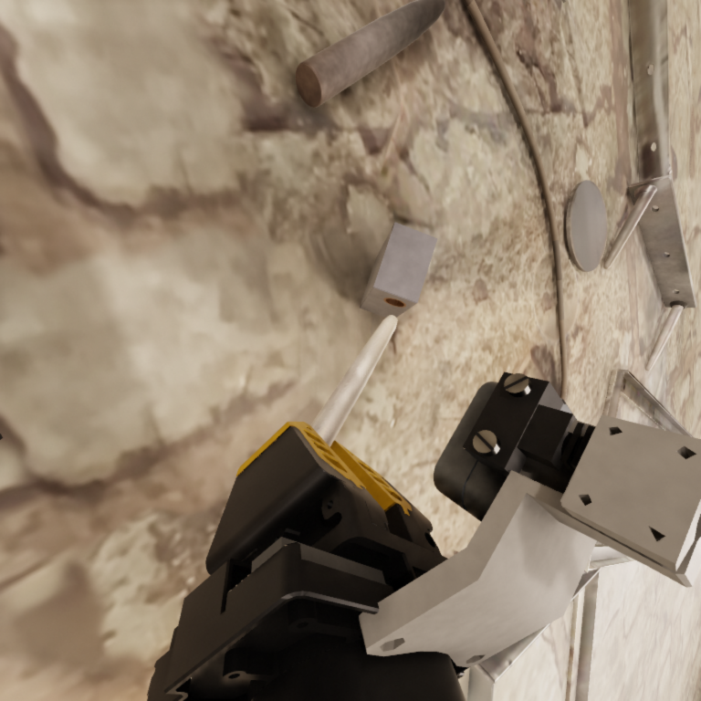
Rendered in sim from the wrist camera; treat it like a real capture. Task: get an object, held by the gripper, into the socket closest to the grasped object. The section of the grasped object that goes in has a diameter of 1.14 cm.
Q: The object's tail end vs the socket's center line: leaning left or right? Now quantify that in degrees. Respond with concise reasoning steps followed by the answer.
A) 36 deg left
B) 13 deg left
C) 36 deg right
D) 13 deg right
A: Leading end at (393, 317)
50 mm back along its center line: (351, 384)
If it were straight, that would be at (369, 394)
The difference has a component of 19.3 px left
At about 1.69 px/mm, that's 19.3 / 1.69 = 11.4 mm
Its tail end leans asin(11.4 / 50) = 13° that way, so its leading end points right
So: B
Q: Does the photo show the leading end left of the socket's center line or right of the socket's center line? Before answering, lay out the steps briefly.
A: Leading end at (393, 317), socket at (394, 302)
Gap along the axis ≈ 10.1 mm
Pushed straight in, it lands at (398, 302)
Its miss has a component of 3.4 px right
Scale that way ≈ 1.59 px/mm
Offset = 3.4 / 1.59 = 2.1 mm
So: right
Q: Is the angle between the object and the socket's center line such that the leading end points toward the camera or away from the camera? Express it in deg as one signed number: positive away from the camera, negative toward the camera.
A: +9
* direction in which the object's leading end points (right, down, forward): [0.53, -0.82, 0.23]
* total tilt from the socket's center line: 16 deg
